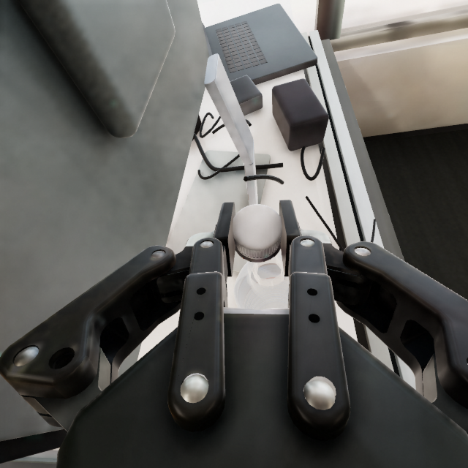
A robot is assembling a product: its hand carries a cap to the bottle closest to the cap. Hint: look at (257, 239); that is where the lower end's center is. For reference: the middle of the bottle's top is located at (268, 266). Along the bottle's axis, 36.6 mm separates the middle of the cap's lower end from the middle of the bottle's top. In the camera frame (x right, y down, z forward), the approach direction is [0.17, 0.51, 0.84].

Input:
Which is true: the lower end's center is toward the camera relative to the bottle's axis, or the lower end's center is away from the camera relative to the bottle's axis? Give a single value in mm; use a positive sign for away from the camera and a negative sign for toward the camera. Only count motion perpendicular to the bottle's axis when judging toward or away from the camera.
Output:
1.0
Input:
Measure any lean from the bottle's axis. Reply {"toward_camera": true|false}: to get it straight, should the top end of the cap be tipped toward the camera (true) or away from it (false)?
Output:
{"toward_camera": false}
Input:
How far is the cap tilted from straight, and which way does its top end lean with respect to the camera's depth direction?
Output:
6.4 degrees, top end toward the camera
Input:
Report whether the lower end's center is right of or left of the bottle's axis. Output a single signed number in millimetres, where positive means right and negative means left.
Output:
-3.4
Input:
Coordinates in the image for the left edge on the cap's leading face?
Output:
(232, 242)
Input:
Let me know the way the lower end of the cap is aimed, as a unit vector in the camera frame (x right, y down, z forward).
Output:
[0.09, 0.42, 0.90]
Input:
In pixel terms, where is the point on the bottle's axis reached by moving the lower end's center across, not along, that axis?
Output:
(263, 239)
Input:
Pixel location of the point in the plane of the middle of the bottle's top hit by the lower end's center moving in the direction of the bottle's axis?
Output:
(262, 266)
